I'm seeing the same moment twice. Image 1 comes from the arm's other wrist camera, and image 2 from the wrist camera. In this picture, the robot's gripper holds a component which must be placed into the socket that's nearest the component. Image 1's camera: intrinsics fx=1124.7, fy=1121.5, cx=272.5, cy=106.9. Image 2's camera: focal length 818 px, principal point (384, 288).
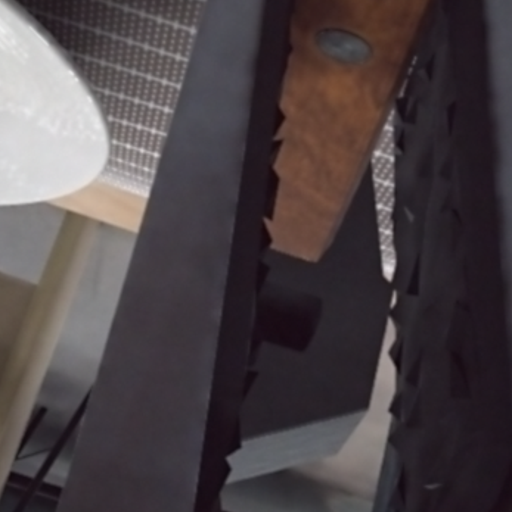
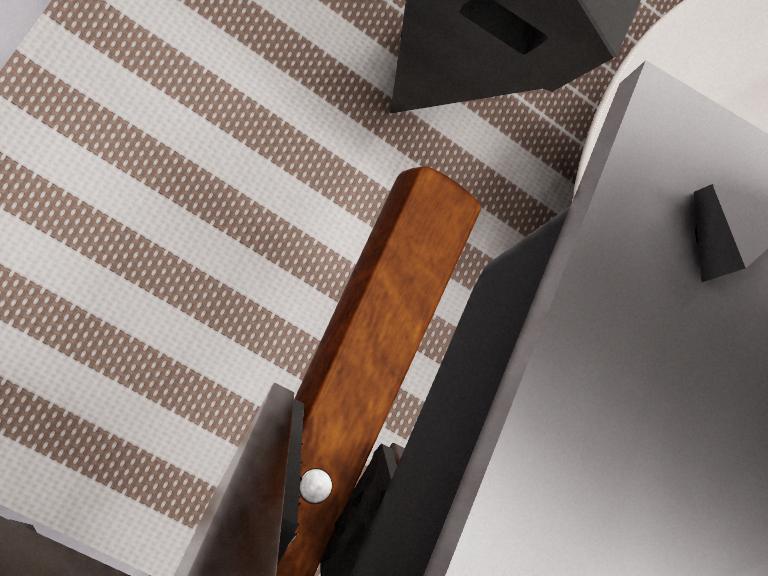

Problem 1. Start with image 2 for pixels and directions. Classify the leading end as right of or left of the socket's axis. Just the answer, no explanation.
right

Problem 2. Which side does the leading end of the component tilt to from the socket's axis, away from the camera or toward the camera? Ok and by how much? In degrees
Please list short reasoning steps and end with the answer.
If it were straight, the component would be seen about 70° from end-on
It's seen about 67° from end-on
Its rear end leans 70 - 67 = 3° toward the camera, so its leading end points away from the camera
So: away, 3 degrees

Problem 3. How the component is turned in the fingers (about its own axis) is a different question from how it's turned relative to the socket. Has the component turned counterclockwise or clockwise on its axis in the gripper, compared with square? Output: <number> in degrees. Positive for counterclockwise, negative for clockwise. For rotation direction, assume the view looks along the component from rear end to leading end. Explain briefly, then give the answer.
Across its leading end, its midline runs from (409, 162) to (473, 203)
Square in the fingers, that would run from (407, 164) to (476, 201)
So it's rolled about 11° clockwise
So: -11

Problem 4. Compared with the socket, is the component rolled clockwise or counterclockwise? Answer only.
clockwise

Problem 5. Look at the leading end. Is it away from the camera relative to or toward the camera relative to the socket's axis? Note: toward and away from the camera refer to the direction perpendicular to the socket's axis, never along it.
away

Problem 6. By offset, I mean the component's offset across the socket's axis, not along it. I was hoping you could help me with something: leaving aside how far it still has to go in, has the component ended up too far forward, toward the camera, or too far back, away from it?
back
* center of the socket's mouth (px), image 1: (272, 313)
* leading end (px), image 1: (283, 222)
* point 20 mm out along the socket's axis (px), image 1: (286, 270)
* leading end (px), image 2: (441, 183)
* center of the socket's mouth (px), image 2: (502, 24)
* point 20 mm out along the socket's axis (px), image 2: (462, 109)
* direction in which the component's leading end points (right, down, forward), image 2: [0.41, -0.88, 0.25]
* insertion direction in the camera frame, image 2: [0.41, -0.89, 0.20]
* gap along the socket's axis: 34.7 mm
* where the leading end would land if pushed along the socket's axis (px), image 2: (511, 33)
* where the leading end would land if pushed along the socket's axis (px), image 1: (258, 303)

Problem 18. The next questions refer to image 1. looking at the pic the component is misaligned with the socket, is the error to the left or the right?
to the left

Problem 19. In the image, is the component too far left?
Yes
